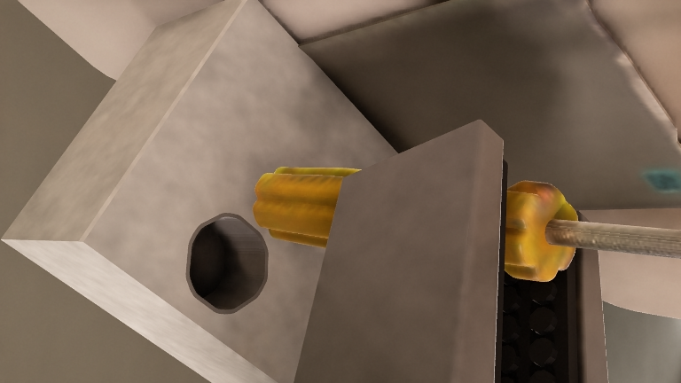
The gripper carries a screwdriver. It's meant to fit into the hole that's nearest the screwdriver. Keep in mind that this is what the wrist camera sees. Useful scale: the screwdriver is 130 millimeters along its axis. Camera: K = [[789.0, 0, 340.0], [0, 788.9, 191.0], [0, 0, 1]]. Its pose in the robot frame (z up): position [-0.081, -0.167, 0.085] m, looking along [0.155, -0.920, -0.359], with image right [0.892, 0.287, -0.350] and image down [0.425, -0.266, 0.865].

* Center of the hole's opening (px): (229, 261)
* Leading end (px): (277, 201)
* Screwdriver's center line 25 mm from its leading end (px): (370, 210)
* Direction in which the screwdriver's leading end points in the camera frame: [-0.61, -0.04, 0.79]
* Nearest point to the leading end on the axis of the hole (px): (292, 265)
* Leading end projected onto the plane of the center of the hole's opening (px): (215, 204)

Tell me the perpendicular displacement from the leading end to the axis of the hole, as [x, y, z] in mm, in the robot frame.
[7.2, -3.8, 8.2]

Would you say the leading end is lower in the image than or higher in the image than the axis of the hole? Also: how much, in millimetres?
11 mm higher

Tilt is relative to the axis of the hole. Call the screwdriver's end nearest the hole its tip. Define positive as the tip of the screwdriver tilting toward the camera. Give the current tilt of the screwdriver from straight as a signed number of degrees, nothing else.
-5

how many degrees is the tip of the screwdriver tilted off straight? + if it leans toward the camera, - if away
-5°

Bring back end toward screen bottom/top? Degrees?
Toward screen top, 5°

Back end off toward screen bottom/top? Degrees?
Toward screen bottom, 5°

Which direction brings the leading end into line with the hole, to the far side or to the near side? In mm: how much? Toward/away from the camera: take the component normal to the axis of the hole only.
3 mm to the far side

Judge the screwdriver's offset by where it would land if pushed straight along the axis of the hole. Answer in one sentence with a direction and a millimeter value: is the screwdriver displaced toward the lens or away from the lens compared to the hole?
It is displaced 3 mm toward the lens.

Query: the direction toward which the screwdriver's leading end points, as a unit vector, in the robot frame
[-0.44, -0.89, -0.11]

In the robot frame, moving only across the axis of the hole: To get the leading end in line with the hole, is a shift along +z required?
Yes
